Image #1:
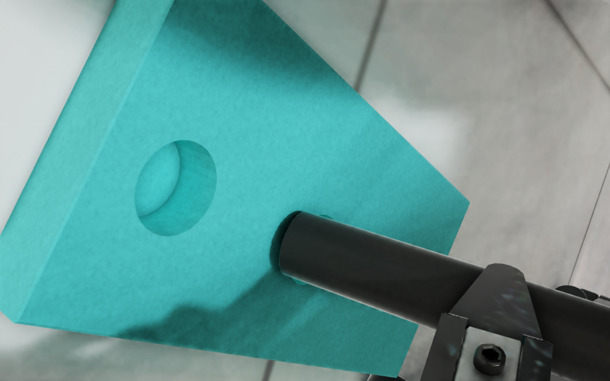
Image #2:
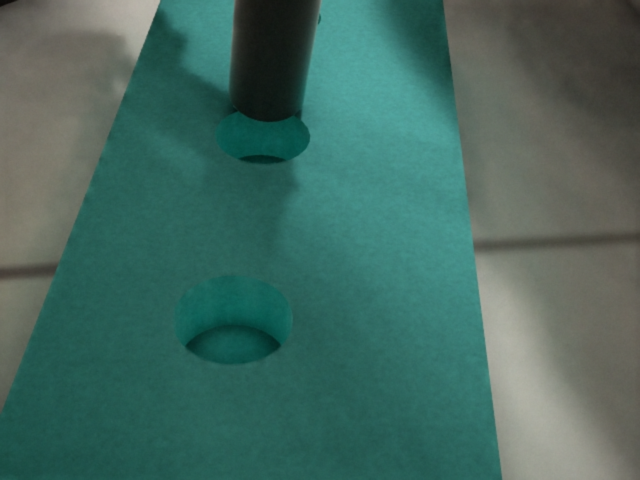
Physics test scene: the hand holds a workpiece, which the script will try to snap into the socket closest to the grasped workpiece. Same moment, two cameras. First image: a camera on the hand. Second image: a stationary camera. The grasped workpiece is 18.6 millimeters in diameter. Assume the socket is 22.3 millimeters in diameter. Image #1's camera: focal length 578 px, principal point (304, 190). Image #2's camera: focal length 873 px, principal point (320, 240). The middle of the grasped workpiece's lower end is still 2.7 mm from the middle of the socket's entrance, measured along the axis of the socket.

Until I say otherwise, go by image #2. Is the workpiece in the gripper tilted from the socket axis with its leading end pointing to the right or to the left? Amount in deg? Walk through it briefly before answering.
Leading end at (266, 93)
20 mm back along its center line: (273, 32)
If it were straight, that would be at (268, 19)
The difference has a component of 5.7 px to the right
At about 4.4 px/mm, that's 5.7 / 4.4 = 1.3 mm
Its tail end leans asin(1.3 / 20) = 4° that way, so its leading end points to the left
Answer: left, 4°
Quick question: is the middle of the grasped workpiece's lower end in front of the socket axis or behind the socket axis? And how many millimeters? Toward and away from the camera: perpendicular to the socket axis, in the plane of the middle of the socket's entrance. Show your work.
Image #2: leading end at (266, 93), socket at (262, 134)
Image #1: leading end at (295, 243), socket at (314, 249)
Let g be the gap along the axis, d the offset away from image #2's camera, and s the offset to the right in image #2
s ≈ 0.6 mm
In image #2 it looks 10.1 mm out along the axis: 0.81 g + 0.58 d = 10.1
In image #1 it looks -5.5 mm out along the axis: 0.82 g - 0.57 d - 0.04 s = -5.5
Solving: g = 2.8 mm, d = 13.6 mm
Answer: behind, 13.6 mm
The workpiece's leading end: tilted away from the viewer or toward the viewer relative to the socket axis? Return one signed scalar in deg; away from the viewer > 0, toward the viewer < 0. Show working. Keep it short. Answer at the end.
Leading end at (266, 93)
20 mm back along its center line: (273, 32)
If it were straight, that would be at (268, 19)
The difference has a component of 10.5 px toward the viewer
At about 2.18 px/mm, that's 10.5 / 2.18 = 4.8 mm
Its tail end leans asin(4.8 / 20) = 14° that way, so its leading end points away from the viewer
Answer: 14
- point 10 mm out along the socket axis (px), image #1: (340, 261)
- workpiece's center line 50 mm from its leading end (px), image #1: (473, 303)
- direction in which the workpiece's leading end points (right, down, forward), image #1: [-0.88, -0.26, 0.40]
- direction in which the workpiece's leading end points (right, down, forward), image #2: [-0.14, 0.55, 0.83]
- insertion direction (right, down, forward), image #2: [-0.06, 0.74, 0.67]
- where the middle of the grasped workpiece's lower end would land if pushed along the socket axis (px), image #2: (266, 102)
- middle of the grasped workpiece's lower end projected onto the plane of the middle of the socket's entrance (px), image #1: (288, 240)
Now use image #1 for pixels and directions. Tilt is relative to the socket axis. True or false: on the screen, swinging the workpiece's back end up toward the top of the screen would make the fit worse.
True
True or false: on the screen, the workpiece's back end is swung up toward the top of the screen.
True
